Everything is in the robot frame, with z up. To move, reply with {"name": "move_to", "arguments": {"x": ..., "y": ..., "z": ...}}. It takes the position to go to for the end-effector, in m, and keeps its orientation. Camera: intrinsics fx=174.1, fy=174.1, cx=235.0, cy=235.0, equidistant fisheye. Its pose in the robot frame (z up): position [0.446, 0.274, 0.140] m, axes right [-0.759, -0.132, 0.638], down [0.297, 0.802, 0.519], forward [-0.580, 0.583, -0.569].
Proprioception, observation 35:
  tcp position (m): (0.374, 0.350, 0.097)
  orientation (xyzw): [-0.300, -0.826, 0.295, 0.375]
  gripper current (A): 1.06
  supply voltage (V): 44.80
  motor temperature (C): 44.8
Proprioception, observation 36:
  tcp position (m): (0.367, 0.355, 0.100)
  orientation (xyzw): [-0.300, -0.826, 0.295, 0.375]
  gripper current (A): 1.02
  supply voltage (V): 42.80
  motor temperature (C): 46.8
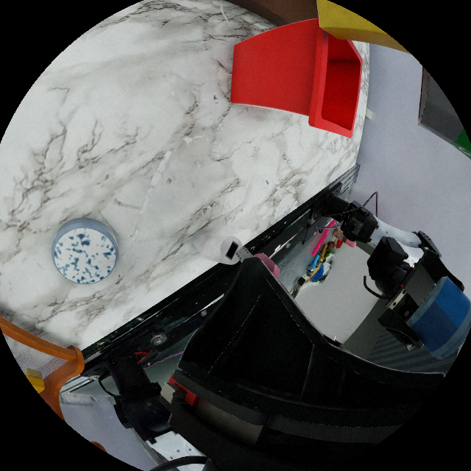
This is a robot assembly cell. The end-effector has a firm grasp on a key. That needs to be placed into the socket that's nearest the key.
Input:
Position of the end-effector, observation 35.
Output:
(0.374, 0.350, 0.097)
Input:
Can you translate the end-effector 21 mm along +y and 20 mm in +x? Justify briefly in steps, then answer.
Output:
Now at (0.367, 0.355, 0.100)
Move by (0.020, 0.021, 0.000)
x: 0.367 + 0.020 = 0.387
y: 0.355 + 0.021 = 0.376
z: 0.100 + 0.000 = 0.100
Answer: {"name": "move_to", "arguments": {"x": 0.387, "y": 0.376, "z": 0.100}}
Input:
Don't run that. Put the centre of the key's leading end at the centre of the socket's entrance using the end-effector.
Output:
{"name": "move_to", "arguments": {"x": 0.365, "y": 0.365, "z": 0.089}}
